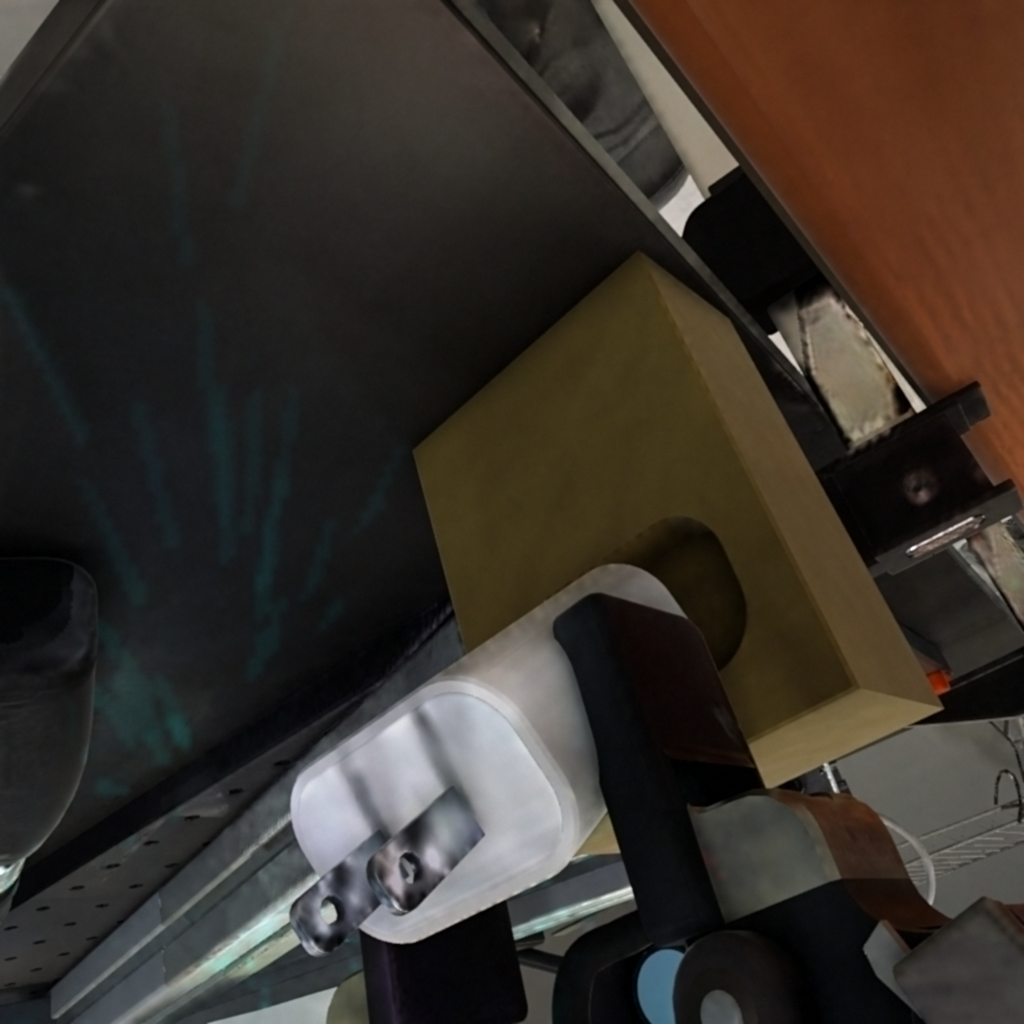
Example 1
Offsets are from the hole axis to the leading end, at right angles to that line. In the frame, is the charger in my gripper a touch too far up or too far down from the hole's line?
down
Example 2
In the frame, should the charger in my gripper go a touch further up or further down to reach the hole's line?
up
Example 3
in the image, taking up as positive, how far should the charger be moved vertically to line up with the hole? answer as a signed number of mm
+7.3 mm
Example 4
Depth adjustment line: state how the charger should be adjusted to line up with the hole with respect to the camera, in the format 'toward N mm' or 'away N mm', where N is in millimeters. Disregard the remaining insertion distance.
away 2.3 mm
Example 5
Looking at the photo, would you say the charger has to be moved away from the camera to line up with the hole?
Yes
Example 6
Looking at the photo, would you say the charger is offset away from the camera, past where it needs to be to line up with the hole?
No
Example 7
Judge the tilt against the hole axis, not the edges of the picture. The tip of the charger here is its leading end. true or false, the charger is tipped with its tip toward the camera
false
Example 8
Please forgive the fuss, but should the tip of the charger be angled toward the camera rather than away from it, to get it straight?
Yes
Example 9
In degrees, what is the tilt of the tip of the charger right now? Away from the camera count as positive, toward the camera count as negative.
+18°
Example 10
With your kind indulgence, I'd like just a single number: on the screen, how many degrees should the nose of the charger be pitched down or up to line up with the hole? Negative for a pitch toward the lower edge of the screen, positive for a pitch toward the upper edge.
-24°
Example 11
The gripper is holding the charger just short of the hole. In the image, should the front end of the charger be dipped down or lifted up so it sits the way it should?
down
